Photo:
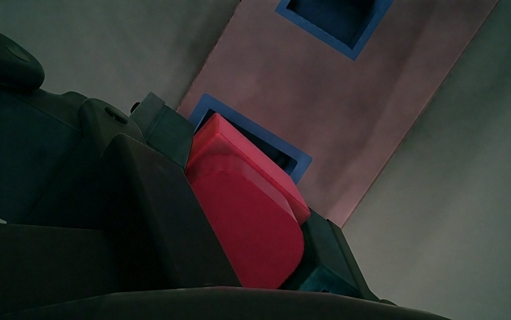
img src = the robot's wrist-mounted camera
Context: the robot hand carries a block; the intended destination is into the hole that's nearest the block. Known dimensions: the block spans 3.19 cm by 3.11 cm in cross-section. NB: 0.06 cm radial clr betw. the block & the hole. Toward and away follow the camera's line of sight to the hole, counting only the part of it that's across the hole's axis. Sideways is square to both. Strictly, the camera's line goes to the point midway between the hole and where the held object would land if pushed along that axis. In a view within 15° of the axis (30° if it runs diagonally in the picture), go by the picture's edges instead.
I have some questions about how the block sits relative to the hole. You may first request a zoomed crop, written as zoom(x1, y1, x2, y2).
zoom(90, 40, 370, 320)
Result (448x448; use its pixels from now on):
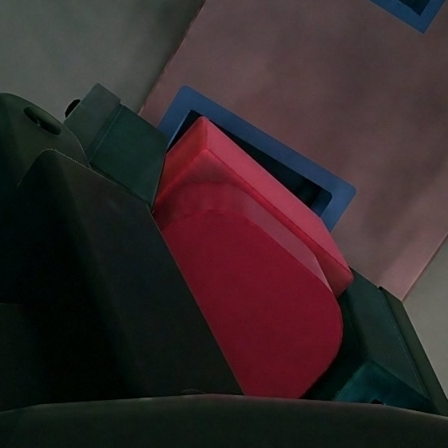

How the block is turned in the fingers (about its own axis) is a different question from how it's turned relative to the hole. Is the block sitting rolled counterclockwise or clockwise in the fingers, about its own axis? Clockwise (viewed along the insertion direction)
Clockwise

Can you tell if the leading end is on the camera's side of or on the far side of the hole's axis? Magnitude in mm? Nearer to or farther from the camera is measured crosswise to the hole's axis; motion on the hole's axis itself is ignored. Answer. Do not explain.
Far side, 0.7 mm

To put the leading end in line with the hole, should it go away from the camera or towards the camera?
Towards

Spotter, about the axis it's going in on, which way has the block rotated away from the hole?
Clockwise

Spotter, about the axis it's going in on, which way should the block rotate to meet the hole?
Counterclockwise

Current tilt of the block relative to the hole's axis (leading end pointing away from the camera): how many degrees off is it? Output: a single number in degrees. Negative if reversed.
6

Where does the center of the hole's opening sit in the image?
(218, 222)

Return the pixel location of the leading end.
(208, 230)

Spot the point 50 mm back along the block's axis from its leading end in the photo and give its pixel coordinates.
(214, 314)

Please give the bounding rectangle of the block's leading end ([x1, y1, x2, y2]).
[89, 113, 324, 342]

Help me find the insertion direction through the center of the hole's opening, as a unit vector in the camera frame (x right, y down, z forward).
[0.06, -0.26, 0.96]

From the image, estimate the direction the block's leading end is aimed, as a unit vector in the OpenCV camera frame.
[-0.07, -0.20, 0.98]

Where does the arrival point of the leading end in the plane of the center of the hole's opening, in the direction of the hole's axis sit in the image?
(210, 223)

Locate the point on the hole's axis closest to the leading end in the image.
(216, 229)
